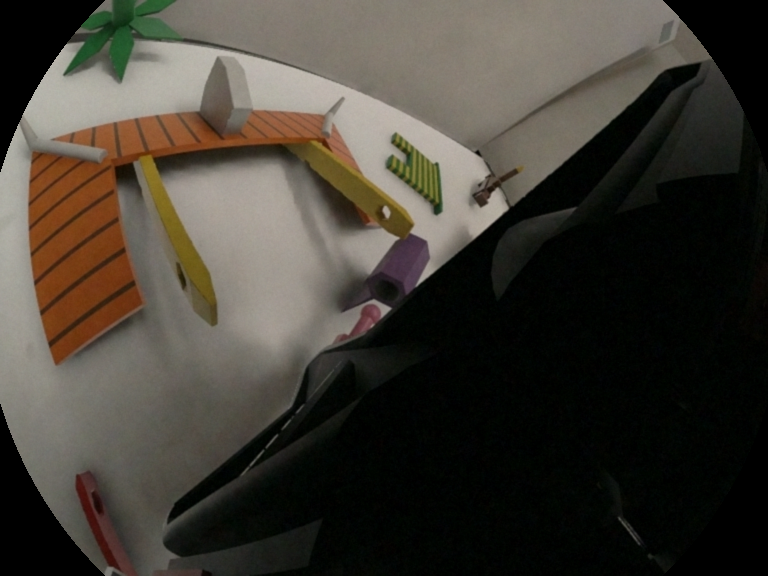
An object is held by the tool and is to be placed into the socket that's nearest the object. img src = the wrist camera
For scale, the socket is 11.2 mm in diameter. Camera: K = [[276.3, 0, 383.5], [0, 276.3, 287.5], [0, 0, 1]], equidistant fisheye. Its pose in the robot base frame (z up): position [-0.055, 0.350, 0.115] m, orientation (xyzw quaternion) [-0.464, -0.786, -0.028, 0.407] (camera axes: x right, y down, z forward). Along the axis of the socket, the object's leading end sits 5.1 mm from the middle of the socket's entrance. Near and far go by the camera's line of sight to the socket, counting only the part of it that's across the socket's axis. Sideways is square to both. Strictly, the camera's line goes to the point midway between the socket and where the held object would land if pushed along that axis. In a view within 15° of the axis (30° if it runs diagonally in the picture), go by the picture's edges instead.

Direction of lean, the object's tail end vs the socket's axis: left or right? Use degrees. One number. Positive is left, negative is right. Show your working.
Leading end at (375, 306)
10 mm back along its center line: (364, 323)
If it were straight, that would be at (365, 322)
The difference has a component of 0.1 px left
At about 2.42 px/mm, that's 0.1 / 2.42 = 0.0 mm
Its tail end leans asin(0.0 / 10) = 0° that way
So: 0

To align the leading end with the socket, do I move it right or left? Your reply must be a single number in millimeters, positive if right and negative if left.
0.4

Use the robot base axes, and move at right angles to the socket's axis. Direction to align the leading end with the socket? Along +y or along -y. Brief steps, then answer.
Move right ≈ 0.4 mm, along [0.21, 0.90, 0.39]
Move farther from the camera ≈ -6.8 mm, along [0.09, 0.38, -0.92]
y: 0.4 × 0.9 + -6.8 × 0.38 = -2.2 mm
So: -y

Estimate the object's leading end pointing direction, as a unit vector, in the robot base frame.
[-0.98, 0.18, 0.13]

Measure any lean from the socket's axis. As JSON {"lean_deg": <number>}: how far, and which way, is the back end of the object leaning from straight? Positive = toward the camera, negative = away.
{"lean_deg": -8}

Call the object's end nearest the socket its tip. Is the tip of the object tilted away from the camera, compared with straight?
No

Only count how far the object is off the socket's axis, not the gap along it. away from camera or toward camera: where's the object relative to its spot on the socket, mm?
away from camera, 6.8 mm

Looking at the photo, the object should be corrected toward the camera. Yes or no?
Yes

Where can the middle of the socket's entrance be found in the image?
(386, 290)

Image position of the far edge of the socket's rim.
(381, 298)

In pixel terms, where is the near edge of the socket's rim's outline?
(391, 282)

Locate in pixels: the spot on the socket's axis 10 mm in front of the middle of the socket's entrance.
(377, 305)

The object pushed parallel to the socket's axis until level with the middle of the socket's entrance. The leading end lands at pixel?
(380, 299)

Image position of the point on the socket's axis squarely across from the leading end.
(381, 298)
